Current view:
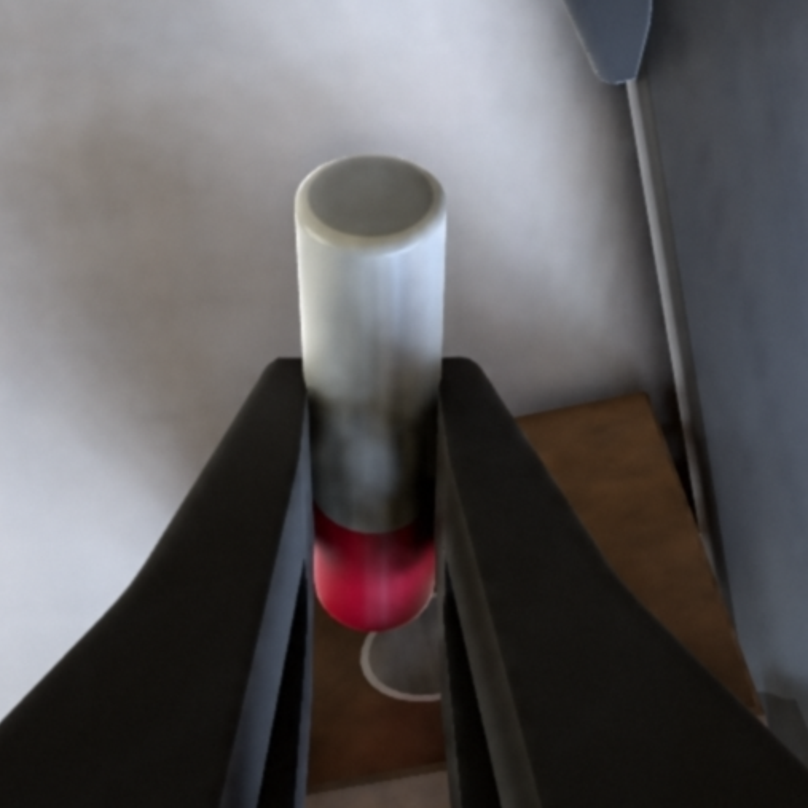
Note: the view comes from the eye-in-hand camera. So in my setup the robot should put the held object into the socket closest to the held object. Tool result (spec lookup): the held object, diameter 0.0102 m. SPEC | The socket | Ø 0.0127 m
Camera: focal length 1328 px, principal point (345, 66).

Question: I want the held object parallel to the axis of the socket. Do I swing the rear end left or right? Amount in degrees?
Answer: 9 degrees left

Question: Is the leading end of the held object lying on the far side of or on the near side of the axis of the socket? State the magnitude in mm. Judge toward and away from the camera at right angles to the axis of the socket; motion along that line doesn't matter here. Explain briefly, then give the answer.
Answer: Leading end at (374, 588), socket at (439, 642)
Gap along the axis ≈ 6.5 mm
Pushed straight in, it lands at (392, 651)
Its miss has a component of 4.8 px to the far side
Scale that way ≈ 7.42 px/mm
Offset = 4.8 / 7.42 = 0.6 mm
Answer: 0.6 mm to the far side

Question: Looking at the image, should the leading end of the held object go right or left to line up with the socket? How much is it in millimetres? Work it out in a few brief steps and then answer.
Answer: Leading end at (374, 588), socket at (439, 642)
Gap along the axis ≈ 6.5 mm
Pushed straight in, it lands at (392, 651)
Its miss has a component of 47.5 px left
Scale that way ≈ 11.46 px/mm
Offset = 47.5 / 11.46 = 4.1 mm
Answer: 4.1 mm right

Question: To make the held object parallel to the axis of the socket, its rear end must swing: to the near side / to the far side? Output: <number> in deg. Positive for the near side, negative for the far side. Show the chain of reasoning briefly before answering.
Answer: If it were straight, the held object would be seen about 56° from end-on
It's seen about 34° from end-on
Its rear end leans 56 - 34 = 22° to the near side, so its leading end points to the far side
Answer: -22
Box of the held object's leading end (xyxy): [316, 539, 432, 642]
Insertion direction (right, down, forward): [0.24, 0.94, 0.23]
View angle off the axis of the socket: 53 degrees
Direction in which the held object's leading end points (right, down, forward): [0.02, 0.82, 0.56]
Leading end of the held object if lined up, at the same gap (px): (422, 579)
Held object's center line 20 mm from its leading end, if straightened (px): (317, 382)
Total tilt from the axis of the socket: 24 degrees
